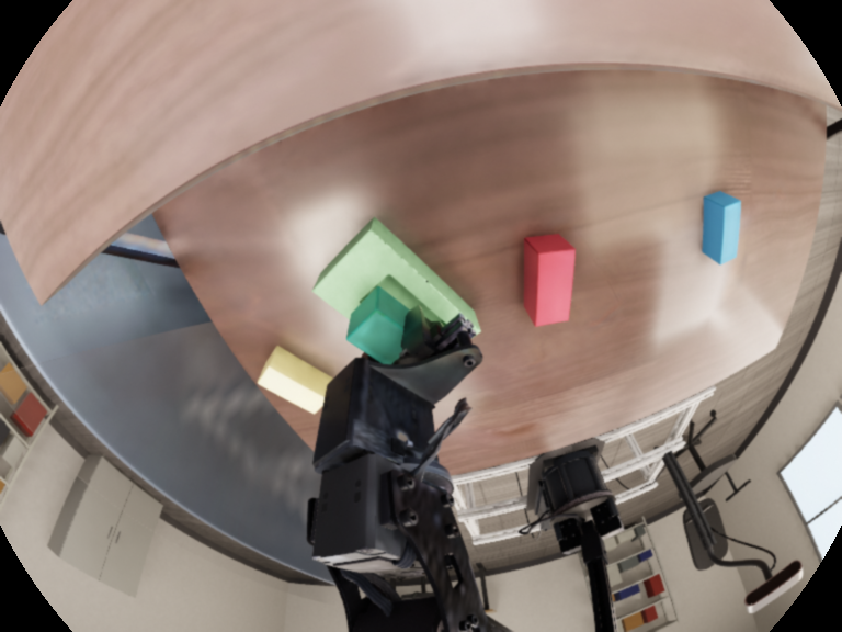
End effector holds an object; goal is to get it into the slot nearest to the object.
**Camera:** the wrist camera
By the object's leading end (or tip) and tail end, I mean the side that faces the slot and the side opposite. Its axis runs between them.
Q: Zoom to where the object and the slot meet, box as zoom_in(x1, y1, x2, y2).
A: zoom_in(290, 180, 490, 380)
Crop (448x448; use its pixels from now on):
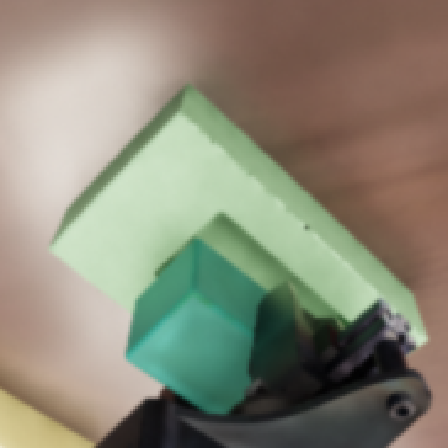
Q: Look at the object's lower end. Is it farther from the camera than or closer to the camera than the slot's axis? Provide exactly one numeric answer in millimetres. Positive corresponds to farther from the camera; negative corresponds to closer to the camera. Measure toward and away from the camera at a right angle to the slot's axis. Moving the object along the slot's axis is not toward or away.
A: 2.7
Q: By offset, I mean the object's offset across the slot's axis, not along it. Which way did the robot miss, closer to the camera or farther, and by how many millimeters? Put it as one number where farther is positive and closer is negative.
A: +2.7 mm
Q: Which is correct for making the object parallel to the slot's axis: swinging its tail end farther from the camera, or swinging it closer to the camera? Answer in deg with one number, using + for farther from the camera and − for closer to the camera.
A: 1
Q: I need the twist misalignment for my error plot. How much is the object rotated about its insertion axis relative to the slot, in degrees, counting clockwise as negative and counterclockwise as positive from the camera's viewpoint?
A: 2°
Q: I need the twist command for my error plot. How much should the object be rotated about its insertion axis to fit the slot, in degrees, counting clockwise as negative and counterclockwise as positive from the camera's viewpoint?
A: -2°
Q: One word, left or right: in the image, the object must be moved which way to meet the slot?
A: right
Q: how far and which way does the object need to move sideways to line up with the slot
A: 5.3 mm right
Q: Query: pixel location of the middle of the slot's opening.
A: (260, 304)
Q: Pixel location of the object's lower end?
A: (242, 326)
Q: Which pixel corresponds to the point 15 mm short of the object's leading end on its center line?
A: (243, 356)
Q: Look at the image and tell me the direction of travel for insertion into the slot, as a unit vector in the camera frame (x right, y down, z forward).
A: [-0.05, -0.56, 0.83]
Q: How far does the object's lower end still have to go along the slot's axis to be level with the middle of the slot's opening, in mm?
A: 7.5 mm
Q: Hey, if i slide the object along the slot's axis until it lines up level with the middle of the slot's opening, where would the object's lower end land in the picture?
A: (243, 311)
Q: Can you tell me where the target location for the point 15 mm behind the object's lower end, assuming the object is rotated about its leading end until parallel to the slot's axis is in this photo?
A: (242, 356)
